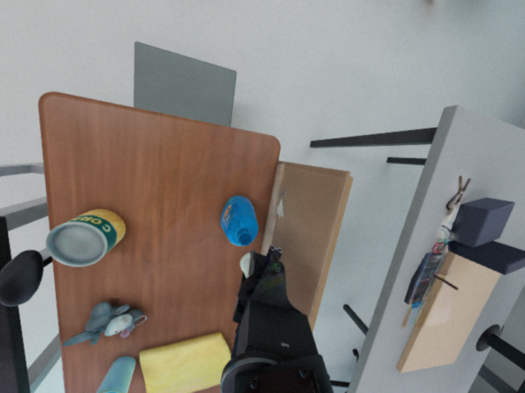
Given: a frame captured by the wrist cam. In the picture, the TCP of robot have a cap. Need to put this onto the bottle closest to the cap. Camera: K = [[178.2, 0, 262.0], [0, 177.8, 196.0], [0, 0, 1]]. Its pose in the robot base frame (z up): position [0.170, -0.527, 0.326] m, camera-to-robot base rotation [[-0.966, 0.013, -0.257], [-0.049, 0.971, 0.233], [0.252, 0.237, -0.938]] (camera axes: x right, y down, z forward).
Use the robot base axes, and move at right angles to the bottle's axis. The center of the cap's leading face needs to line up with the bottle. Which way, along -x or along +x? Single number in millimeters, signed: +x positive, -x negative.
2

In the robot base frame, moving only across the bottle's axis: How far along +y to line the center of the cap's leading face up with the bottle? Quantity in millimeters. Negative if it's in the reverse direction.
-14

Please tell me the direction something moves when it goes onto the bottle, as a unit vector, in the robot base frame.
[0.00, 0.00, -1.00]

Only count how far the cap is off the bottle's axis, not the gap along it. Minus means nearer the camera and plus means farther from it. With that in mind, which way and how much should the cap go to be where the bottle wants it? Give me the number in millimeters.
-13 mm

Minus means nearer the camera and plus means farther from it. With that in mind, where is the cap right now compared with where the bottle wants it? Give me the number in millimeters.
+13 mm

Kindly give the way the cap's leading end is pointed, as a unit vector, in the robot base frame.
[0.03, -0.07, -1.00]

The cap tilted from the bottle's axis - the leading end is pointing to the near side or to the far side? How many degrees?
near side, 4.3°
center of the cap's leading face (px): (250, 261)
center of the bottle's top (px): (245, 238)
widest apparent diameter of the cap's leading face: 22 px
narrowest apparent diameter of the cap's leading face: 18 px
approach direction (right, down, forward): [-0.25, -0.24, 0.94]
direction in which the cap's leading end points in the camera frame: [-0.28, -0.30, 0.91]
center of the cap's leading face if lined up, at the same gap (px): (249, 250)
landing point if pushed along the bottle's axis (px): (246, 248)
